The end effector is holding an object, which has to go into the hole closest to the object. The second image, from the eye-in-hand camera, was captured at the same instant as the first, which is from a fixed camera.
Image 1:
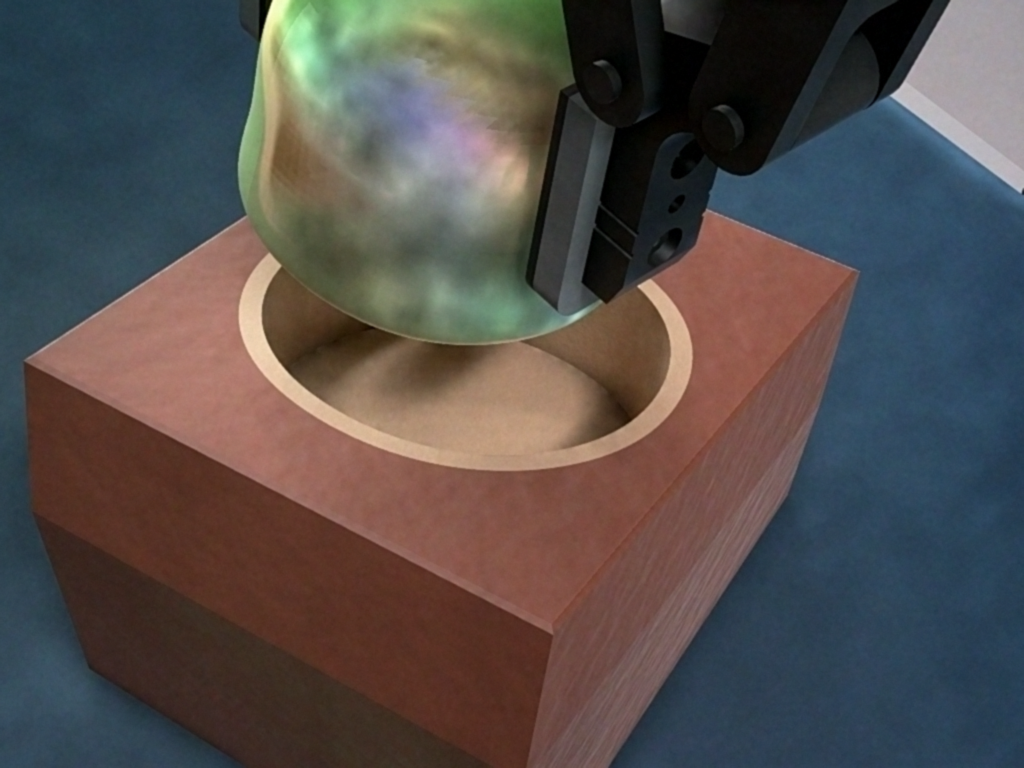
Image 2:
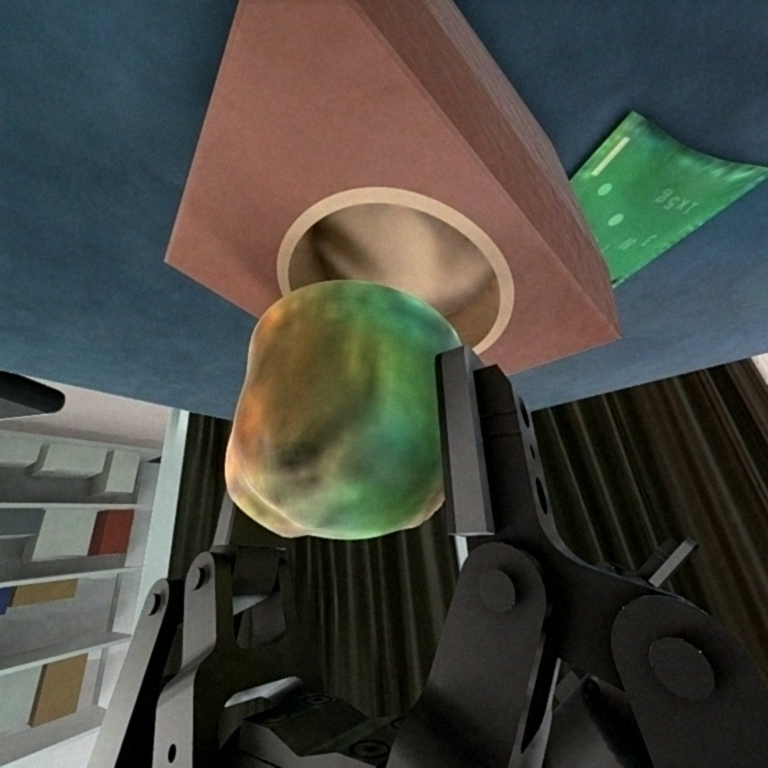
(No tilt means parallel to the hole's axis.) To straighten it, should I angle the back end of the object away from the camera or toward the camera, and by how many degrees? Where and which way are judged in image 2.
Away from the camera, 4 degrees
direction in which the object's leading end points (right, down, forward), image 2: [0.06, -0.83, 0.55]
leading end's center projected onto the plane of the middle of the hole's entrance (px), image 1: (427, 301)
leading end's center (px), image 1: (437, 214)
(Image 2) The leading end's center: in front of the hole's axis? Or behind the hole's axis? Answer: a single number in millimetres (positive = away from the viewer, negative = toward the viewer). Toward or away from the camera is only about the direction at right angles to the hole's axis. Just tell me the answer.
7.0
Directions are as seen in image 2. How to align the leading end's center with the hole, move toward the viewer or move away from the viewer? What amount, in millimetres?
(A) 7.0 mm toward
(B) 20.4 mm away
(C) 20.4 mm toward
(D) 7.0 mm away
A
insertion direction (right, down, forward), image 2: [0.21, -0.84, 0.50]
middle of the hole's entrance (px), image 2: (389, 306)
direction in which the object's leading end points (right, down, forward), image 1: [-0.19, 0.69, 0.70]
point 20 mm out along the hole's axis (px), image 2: (374, 357)
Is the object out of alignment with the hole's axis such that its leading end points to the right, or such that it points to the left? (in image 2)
left
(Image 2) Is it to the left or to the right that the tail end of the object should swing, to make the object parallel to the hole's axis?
left
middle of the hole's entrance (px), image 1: (468, 323)
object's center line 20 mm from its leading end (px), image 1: (460, 111)
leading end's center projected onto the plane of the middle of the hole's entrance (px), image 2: (371, 315)
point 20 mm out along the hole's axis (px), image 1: (483, 217)
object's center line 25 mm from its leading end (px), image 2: (348, 432)
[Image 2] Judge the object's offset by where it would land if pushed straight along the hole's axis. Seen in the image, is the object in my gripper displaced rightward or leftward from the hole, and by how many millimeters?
Leftward, 4.6 mm
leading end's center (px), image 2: (358, 356)
